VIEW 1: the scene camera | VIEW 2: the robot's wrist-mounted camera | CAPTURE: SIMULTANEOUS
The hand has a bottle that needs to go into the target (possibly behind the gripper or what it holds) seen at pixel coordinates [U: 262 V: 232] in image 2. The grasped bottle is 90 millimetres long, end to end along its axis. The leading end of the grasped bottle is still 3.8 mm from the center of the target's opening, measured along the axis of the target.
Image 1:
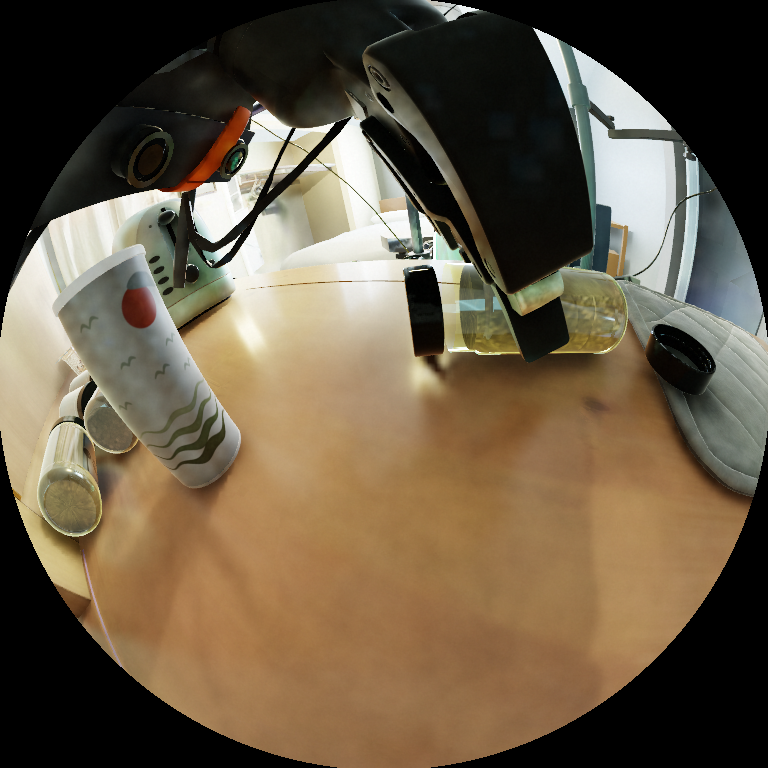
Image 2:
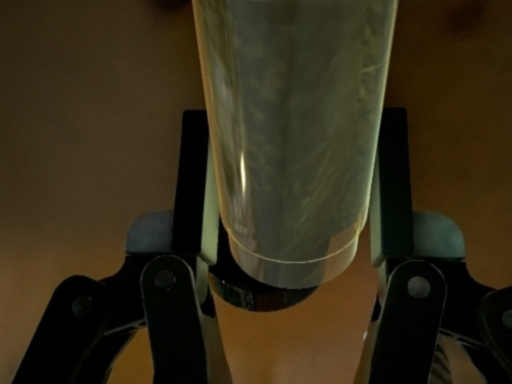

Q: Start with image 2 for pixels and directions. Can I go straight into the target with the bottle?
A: No. Swing the bottle's tail end 2 deg left and 4 deg towards the camera, pivoting on its leading end. Shift the bottle 9.4 mm left and 5.8 mm away from the camera. Then slide it straight in.
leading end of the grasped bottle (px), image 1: (447, 307)
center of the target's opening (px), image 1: (436, 309)
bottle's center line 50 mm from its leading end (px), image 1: (547, 308)
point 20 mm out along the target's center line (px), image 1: (476, 305)
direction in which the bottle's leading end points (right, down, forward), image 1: [-0.99, 0.04, 0.10]
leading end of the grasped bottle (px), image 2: (292, 236)
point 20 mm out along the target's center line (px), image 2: (257, 190)
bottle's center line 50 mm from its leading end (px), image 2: (293, 99)
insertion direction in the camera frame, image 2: [0.08, 0.68, 0.72]
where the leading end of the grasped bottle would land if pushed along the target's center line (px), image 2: (293, 244)
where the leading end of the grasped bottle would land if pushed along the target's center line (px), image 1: (439, 308)
